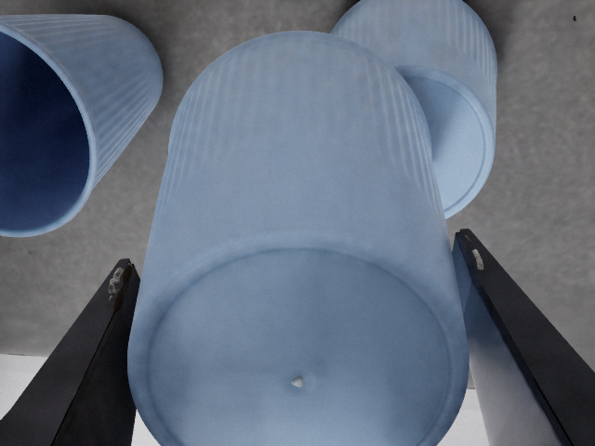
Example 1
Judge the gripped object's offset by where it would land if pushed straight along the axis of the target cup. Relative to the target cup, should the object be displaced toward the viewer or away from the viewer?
Toward the viewer

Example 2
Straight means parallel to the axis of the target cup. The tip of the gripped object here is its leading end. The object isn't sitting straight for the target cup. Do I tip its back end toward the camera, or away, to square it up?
Away

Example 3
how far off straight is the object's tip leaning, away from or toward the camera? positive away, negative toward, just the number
+3°

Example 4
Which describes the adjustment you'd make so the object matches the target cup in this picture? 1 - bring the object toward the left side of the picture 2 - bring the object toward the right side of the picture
2

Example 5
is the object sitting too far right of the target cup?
no

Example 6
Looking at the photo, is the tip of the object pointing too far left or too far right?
It's pointing too far left.

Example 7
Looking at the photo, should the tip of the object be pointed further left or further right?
It should be pointed further right.

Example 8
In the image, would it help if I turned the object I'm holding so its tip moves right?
Yes
